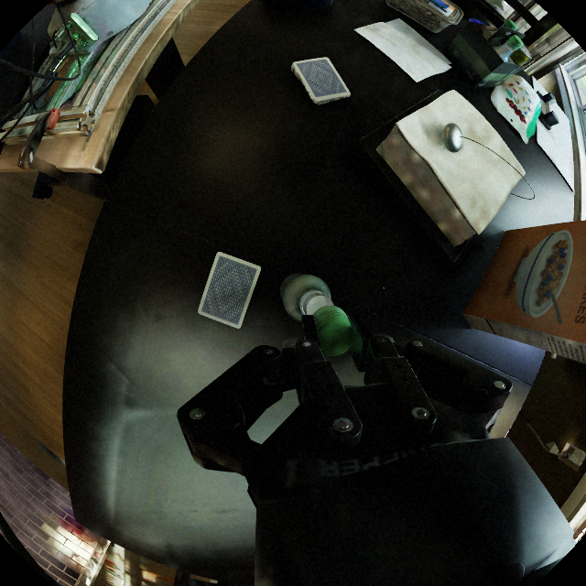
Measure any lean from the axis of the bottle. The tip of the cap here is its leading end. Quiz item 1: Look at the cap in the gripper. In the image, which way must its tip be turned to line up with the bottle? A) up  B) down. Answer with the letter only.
B

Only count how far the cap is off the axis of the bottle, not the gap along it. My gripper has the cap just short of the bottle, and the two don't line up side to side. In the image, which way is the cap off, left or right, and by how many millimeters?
Right, 2.8 mm

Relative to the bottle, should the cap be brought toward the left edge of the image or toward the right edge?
It should be brought toward the left edge.

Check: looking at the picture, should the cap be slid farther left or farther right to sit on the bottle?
Farther left

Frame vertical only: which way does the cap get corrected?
Toward the top

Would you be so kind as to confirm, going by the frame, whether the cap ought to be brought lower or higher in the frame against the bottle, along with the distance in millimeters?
Higher, 6.0 mm

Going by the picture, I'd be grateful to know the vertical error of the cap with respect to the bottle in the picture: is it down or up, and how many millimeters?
Down, 6.0 mm
